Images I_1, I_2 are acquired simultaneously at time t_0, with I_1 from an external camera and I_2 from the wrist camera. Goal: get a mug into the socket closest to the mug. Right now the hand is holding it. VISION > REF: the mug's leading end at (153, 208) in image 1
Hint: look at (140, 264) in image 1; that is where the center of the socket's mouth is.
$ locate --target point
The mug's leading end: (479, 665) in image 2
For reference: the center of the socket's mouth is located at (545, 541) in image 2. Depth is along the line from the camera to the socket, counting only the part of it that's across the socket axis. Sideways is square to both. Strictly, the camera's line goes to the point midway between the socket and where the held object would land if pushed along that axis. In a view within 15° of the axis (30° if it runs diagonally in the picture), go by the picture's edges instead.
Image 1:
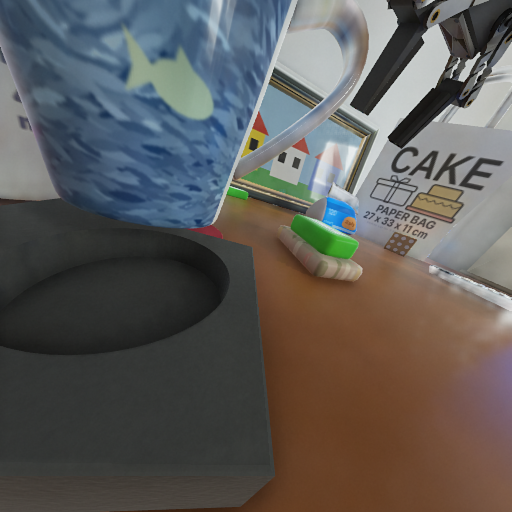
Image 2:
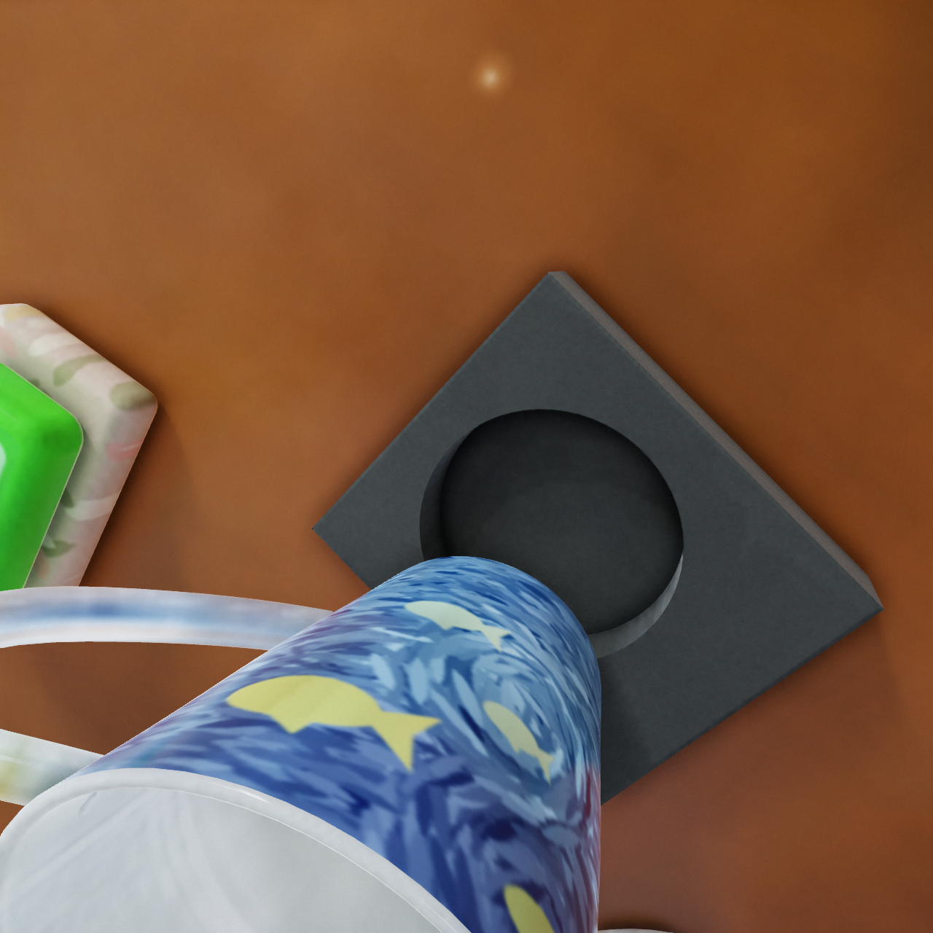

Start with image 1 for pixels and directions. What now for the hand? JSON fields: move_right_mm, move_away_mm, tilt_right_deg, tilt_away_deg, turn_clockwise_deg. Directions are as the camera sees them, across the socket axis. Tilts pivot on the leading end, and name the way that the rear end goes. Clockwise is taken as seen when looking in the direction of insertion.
{"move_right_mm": -4.0, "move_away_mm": -34.8, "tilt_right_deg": -1, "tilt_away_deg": -4, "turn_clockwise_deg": 0}
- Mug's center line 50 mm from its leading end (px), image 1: (160, 89)
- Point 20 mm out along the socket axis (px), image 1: (141, 215)
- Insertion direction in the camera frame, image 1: [-0.30, 0.86, 0.41]
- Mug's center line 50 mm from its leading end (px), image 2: (406, 791)
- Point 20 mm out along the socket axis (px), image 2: (528, 568)
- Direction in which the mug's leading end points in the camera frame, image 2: [0.32, -0.30, 0.90]
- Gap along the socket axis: 13 mm
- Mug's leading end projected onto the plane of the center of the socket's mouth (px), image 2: (492, 644)
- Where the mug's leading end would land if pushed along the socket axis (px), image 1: (152, 230)
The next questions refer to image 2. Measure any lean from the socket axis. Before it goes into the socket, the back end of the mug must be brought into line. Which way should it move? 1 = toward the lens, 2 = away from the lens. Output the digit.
1
